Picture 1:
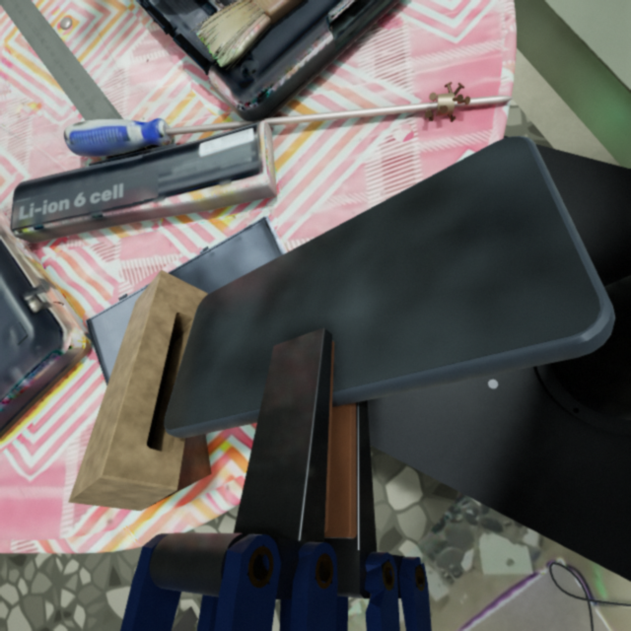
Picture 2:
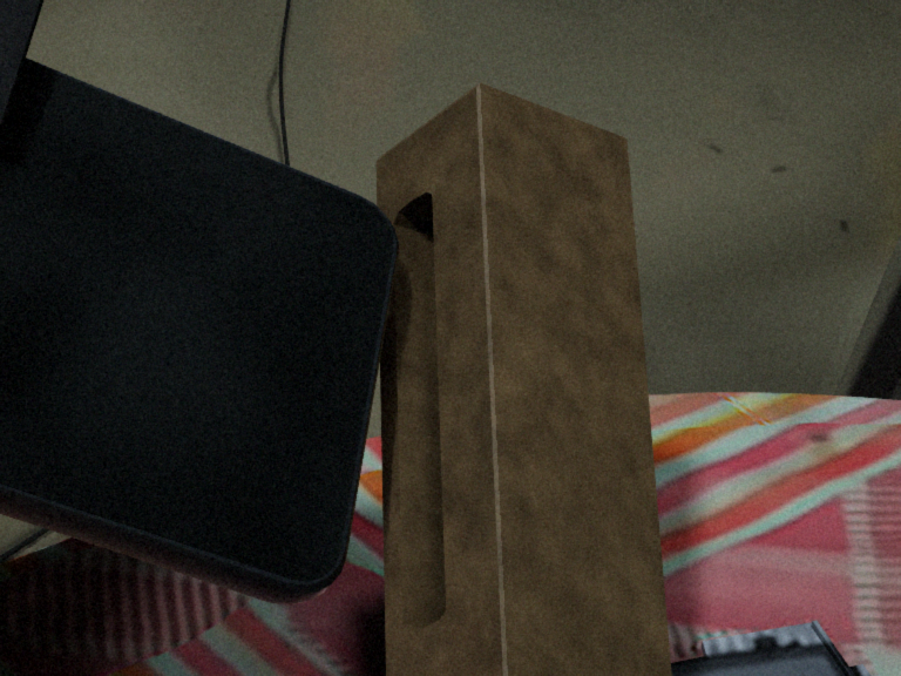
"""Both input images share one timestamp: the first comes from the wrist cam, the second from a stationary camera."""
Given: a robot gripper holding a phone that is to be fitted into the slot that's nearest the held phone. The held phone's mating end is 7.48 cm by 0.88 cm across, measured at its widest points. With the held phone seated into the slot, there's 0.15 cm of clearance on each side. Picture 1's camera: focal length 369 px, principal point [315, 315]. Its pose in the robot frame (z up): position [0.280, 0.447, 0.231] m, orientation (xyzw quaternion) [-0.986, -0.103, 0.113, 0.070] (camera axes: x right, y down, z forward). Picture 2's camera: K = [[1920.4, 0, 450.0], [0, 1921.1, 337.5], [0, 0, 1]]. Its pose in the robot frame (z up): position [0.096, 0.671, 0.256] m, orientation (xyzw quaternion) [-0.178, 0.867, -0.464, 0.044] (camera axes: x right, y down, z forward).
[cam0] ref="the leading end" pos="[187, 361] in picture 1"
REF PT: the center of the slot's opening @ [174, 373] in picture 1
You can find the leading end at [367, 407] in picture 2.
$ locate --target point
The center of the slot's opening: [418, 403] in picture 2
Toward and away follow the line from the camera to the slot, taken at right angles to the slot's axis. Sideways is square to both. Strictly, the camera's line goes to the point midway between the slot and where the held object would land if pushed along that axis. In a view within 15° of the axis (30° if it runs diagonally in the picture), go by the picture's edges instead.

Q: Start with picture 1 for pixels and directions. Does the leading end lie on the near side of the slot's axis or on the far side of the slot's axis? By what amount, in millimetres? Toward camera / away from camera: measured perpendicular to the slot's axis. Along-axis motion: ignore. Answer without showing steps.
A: 2.8 mm to the far side
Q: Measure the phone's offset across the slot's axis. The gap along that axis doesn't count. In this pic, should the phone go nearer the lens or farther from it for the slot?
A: Nearer
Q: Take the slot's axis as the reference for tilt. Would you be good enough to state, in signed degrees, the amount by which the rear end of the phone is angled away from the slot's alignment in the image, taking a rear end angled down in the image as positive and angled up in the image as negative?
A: +13°
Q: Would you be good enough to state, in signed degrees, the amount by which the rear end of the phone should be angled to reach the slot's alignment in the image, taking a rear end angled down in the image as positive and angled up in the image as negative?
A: -13°
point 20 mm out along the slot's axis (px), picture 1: [195, 354]
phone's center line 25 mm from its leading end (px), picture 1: [221, 348]
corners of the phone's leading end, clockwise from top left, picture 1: [197, 303], [209, 310], [176, 432], [160, 427]
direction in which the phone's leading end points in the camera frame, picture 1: [-0.79, 0.30, 0.53]
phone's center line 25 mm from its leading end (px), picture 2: [229, 356]
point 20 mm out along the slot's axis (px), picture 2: [317, 377]
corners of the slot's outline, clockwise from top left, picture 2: [393, 214], [431, 186], [446, 618], [403, 636]
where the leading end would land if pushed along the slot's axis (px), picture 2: [413, 419]
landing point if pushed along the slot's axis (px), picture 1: [178, 370]
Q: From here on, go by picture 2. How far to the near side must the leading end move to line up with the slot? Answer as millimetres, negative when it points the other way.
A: 0.2
